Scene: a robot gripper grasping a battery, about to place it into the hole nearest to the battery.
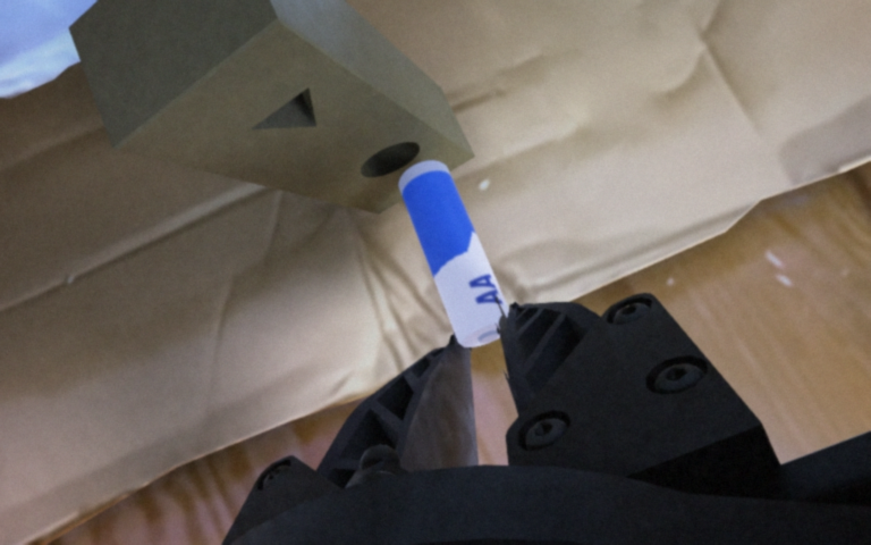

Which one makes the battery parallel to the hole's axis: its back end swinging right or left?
right
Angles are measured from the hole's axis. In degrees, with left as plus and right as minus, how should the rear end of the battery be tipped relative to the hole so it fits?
-3°
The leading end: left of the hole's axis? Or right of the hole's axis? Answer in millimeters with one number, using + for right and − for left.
+6.2
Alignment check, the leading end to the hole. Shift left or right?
left
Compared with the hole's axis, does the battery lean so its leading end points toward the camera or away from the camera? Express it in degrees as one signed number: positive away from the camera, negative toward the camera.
+15
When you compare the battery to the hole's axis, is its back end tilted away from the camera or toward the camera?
toward
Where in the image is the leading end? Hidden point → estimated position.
(422, 175)
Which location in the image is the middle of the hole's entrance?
(390, 160)
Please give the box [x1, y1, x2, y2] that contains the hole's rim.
[360, 142, 419, 177]
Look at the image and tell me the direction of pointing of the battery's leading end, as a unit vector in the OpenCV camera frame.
[-0.33, -0.85, 0.42]
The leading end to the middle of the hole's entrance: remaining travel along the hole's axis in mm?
8.0 mm
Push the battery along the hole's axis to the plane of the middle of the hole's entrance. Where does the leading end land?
(410, 150)
